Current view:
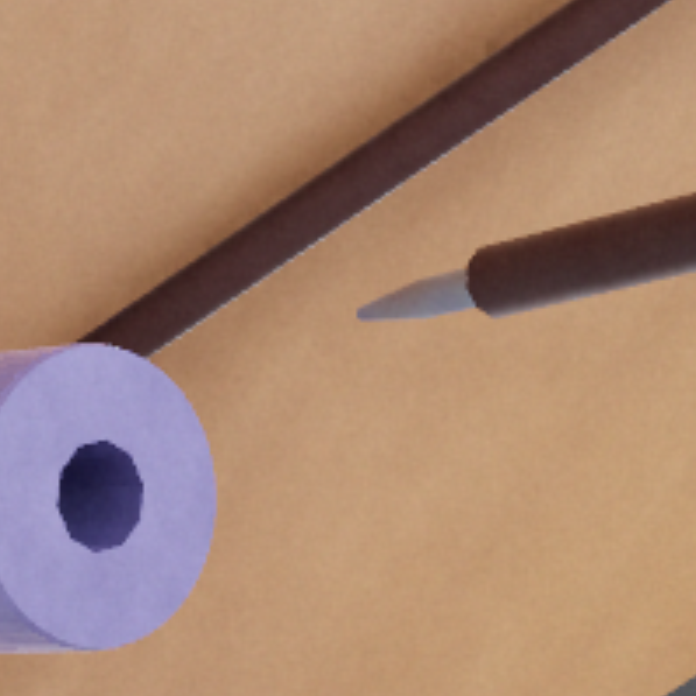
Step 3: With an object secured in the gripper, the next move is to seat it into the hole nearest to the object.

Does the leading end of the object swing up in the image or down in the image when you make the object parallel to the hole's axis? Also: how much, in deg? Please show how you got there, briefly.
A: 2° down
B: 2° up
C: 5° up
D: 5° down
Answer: Leading end at [356, 315]
20 mm back along its center line: [594, 257]
If it were straight, that would be at [621, 288]
The difference has a component of 32.5 px up in the image
At about 19.71 px/mm, that's 32.5 / 19.71 = 1.6 mm
Its rear end leans asin(1.6 / 20) = 5° that way, so its leading end points down in the image
Answer: C
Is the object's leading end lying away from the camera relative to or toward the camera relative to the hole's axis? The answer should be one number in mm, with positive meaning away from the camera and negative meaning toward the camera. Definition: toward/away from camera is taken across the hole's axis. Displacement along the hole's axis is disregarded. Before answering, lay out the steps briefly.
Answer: Leading end at [356, 315], hole at [100, 496]
Gap along the axis ≈ 17.6 mm
Pushed straight in, it lands at [148, 336]
Its miss has a component of 59.4 px away from the camera
Scale that way ≈ 13.81 px/mm
Offset = 59.4 / 13.81 = 4.3 mm
Answer: 4.3
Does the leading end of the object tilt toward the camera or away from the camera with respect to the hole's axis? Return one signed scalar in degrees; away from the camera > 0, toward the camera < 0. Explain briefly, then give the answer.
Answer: Leading end at [356, 315]
20 mm back along its center line: [594, 257]
If it were straight, that would be at [621, 288]
The difference has a component of 22.2 px toward the camera
At about 13.68 px/mm, that's 22.2 / 13.68 = 1.6 mm
Its rear end leans asin(1.6 / 20) = 5° that way, so its leading end points away from the camera
Answer: 5
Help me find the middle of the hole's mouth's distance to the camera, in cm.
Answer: 23.6 cm
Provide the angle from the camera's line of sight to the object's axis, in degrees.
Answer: 38°
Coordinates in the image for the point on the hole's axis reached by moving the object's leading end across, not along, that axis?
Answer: [309, 482]
